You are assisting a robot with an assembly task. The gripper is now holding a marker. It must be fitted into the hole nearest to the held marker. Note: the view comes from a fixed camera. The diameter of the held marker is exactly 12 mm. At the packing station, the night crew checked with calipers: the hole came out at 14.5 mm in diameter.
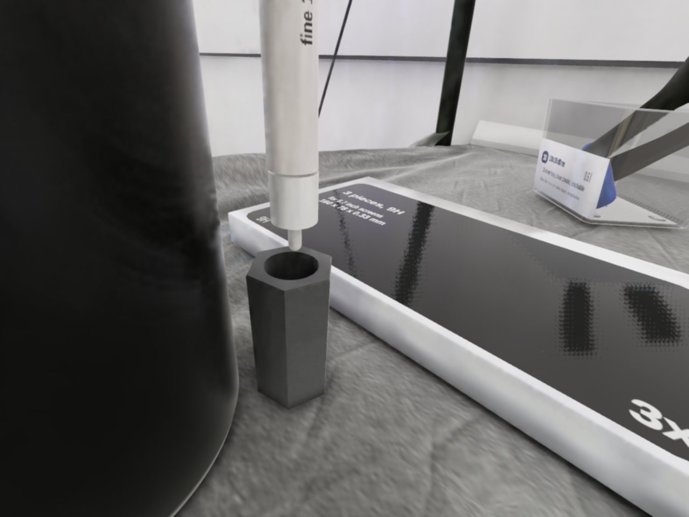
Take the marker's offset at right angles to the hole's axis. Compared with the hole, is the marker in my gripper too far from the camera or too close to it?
It's too far from the camera.
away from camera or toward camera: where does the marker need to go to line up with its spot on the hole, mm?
toward camera, 2.6 mm
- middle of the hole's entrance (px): [291, 264]
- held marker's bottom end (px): [295, 249]
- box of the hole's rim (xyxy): [263, 251, 318, 279]
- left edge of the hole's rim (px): [263, 265]
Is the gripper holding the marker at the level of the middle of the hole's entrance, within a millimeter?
no
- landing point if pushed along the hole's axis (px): [295, 259]
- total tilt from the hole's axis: 1 degree
